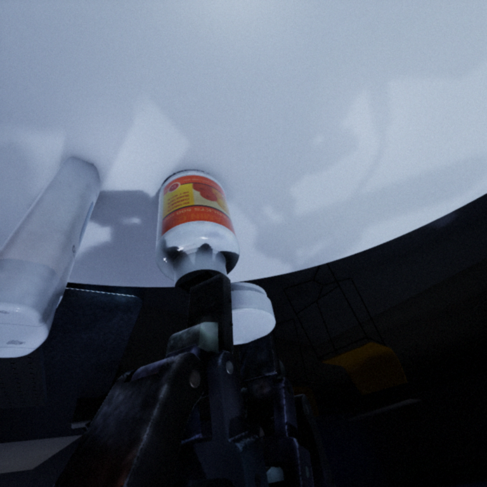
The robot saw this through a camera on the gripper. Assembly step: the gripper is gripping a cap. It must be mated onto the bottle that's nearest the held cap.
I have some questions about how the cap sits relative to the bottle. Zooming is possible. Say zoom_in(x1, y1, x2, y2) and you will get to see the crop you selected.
zoom_in(120, 180, 320, 380)
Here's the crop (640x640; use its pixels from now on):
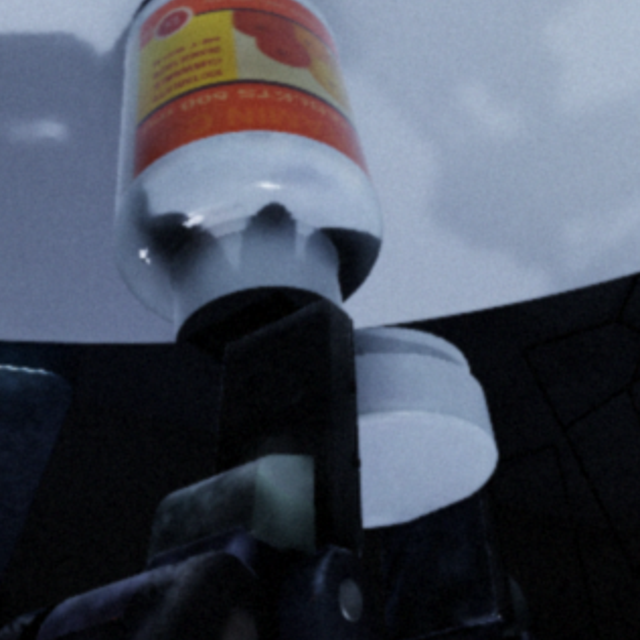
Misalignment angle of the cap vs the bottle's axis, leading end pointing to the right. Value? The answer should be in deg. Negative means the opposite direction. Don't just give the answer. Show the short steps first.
Leading end at (369, 389)
10 mm back along its center line: (375, 441)
If it were straight, that would be at (379, 440)
The difference has a component of 4.7 px to the left
At about 5.9 px/mm, that's 4.7 / 5.9 = 0.8 mm
Its tail end leans asin(0.8 / 10) = 5° that way, so its leading end points to the right
So: +5
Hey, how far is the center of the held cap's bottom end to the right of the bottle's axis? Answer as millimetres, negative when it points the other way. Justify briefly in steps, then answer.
Leading end at (369, 389), bottle at (263, 340)
Gap along the axis ≈ 14.9 mm
Pushed straight on, it lands at (355, 322)
Its miss has a component of 93.7 px to the right
Scale that way ≈ 5.28 px/mm
Offset = 93.7 / 5.28 = 17.7 mm
So: +17.7
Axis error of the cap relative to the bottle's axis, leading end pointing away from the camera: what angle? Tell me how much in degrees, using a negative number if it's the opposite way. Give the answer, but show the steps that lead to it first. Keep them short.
If it were straight, the cap would be seen about 60° from end-on
It's seen about 58° from end-on
Its tail end leans 60 - 58 = 2° nearer to the camera, so its leading end points further from the camera
So: +2
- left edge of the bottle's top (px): (176, 355)
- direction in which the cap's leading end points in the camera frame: [-0.13, -0.70, 0.71]
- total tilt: 5 degrees
